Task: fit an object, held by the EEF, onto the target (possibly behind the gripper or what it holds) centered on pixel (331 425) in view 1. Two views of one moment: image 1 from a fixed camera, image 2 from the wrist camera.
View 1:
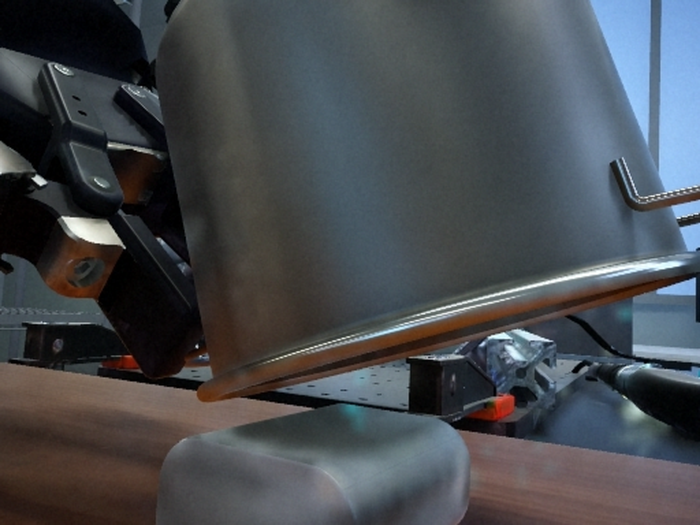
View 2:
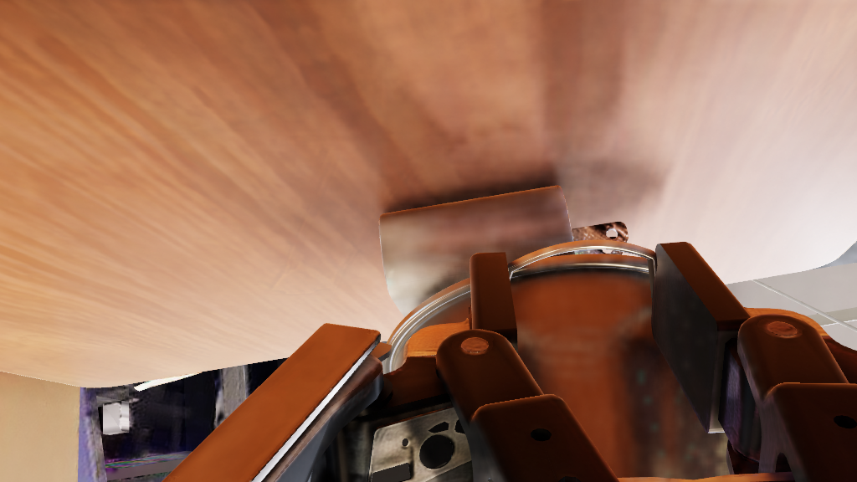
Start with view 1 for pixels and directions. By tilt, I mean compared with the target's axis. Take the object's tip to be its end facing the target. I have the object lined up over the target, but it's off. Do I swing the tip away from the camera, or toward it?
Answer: Away from the camera.

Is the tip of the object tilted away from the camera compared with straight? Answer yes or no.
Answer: no

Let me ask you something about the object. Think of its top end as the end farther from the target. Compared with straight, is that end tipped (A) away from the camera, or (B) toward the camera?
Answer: A

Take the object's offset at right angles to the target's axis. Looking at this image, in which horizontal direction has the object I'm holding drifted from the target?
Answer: To the right.

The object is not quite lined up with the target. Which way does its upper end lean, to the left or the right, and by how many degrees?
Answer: To the left, 18°

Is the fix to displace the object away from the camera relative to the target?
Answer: No

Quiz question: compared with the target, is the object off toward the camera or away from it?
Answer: Away from it
